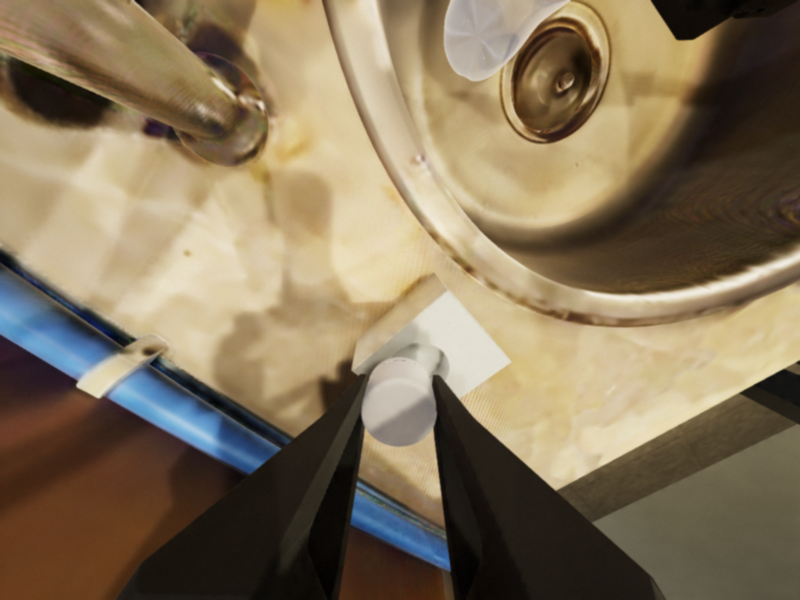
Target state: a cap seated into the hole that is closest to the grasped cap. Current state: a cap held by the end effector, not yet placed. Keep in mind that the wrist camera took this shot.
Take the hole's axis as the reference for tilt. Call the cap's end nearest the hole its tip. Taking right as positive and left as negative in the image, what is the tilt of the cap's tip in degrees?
2°
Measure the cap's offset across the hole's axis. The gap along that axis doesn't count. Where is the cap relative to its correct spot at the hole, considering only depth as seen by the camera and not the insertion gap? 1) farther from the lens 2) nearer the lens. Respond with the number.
2
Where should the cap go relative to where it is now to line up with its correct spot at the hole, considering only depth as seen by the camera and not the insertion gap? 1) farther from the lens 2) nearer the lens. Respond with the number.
1
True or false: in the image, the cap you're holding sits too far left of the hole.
True
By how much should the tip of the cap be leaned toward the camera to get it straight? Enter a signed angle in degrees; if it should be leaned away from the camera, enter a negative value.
12°
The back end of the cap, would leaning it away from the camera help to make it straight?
Yes
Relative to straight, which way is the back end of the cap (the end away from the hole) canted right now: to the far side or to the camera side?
Camera side
